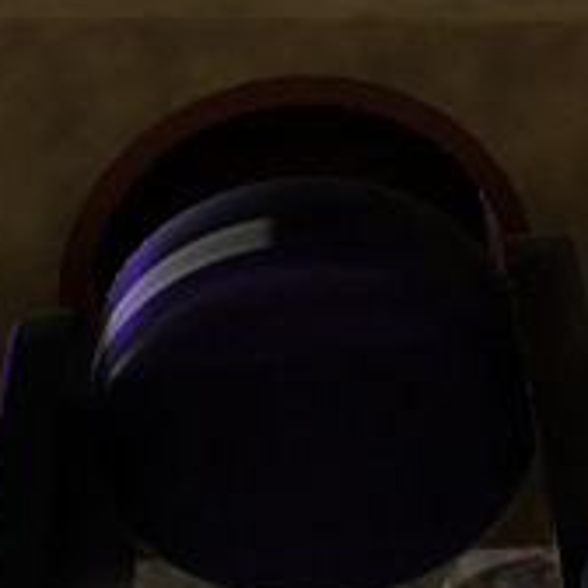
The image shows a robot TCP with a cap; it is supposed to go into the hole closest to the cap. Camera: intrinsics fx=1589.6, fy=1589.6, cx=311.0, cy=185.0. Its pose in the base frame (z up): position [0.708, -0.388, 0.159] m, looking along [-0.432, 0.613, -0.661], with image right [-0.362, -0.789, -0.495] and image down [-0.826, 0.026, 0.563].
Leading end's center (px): (309, 348)
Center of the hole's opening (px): (300, 298)
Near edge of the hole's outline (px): (260, 109)
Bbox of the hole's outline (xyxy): [89, 104, 505, 471]
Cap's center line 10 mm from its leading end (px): (312, 419)
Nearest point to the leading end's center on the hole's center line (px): (310, 345)

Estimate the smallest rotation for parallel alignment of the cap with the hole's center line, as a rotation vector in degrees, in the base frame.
[7, 5, 4]

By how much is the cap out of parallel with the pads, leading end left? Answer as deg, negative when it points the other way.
0

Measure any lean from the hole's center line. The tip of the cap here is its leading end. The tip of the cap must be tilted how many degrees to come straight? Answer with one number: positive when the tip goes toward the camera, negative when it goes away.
-8°

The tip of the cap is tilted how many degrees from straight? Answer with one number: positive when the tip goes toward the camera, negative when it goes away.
+8°

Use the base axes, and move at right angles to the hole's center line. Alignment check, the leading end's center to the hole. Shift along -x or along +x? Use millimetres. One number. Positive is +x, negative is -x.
0.2

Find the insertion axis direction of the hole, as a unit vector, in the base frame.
[0.00, 0.63, -0.78]

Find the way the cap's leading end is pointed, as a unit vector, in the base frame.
[0.12, 0.52, -0.85]

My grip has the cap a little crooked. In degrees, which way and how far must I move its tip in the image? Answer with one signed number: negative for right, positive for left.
6°

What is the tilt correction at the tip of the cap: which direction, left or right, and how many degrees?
Left, 6°
